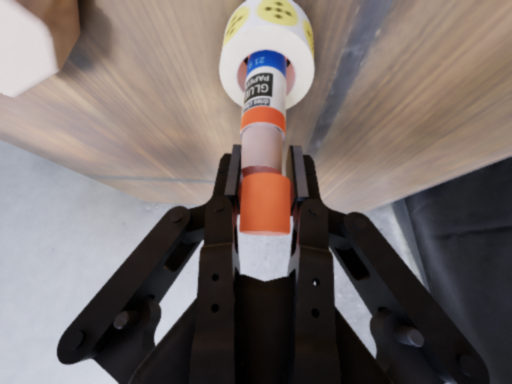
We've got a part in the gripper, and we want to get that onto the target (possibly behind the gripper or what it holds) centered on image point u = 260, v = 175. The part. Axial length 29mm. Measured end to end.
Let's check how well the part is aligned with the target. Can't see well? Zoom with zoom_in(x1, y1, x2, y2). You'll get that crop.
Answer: zoom_in(200, 130, 330, 260)
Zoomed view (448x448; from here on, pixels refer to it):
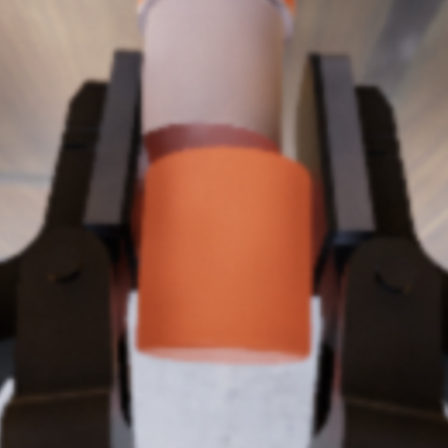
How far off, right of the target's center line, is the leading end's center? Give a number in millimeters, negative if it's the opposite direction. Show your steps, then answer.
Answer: Leading end at [227, 180], target at [207, 155]
Gap along the axis ≈ 3.1 mm
Pushed straight on, it lands at [228, 163]
Its miss has a component of 21.4 px right
Scale that way ≈ 6.08 px/mm
Offset = 21.4 / 6.08 = 3.5 mm
=> 3.5
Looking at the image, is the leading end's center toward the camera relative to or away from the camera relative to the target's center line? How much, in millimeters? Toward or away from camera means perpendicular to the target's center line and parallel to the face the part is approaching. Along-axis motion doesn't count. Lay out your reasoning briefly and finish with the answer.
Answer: Leading end at [227, 180], target at [207, 155]
Gap along the axis ≈ 3.1 mm
Pushed straight on, it lands at [228, 163]
Its miss has a component of 6.6 px away from the camera
Scale that way ≈ 2.39 px/mm
Offset = 6.6 / 2.39 = 2.8 mm
=> Away, 2.8 mm
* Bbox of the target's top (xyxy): [133, 122, 281, 181]
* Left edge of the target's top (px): [133, 151]
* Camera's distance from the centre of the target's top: 10.2 cm
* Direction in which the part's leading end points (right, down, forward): [0.04, -0.95, 0.31]
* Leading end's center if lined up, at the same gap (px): [206, 172]
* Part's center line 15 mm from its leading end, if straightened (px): [223, 268]
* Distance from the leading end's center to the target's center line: 4.5 mm
